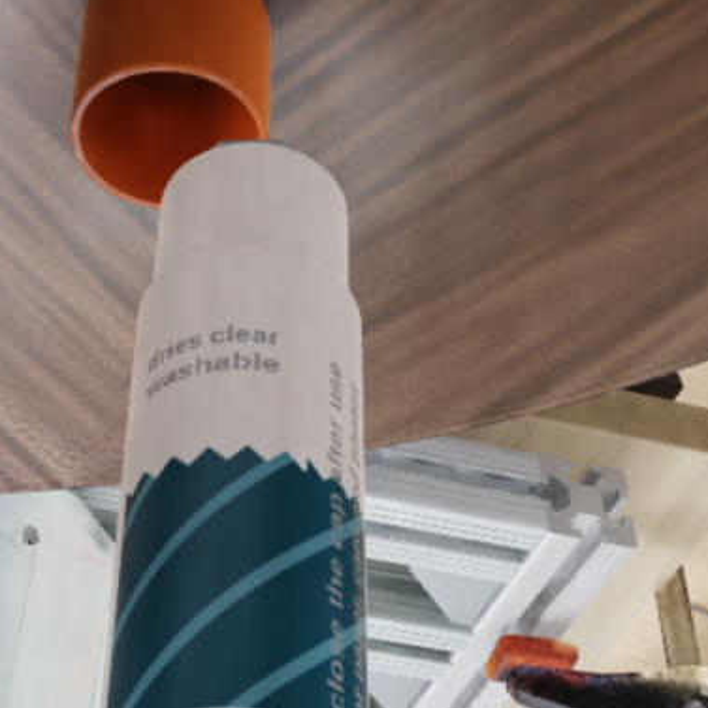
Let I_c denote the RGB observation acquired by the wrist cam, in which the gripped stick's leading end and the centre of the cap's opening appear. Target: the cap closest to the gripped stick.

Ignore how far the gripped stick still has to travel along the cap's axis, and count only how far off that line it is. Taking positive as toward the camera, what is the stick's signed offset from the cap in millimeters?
+3.5 mm

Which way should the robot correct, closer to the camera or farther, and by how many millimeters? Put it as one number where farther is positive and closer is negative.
+3.5 mm
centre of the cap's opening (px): (169, 140)

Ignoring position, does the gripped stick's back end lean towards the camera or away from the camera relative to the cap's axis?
towards

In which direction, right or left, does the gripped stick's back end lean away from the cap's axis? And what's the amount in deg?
left, 1 degree
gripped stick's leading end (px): (254, 194)
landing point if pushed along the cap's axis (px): (256, 126)
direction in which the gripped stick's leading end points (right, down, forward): [0.00, -0.77, 0.64]
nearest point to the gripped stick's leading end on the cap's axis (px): (165, 208)
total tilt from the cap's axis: 4 degrees
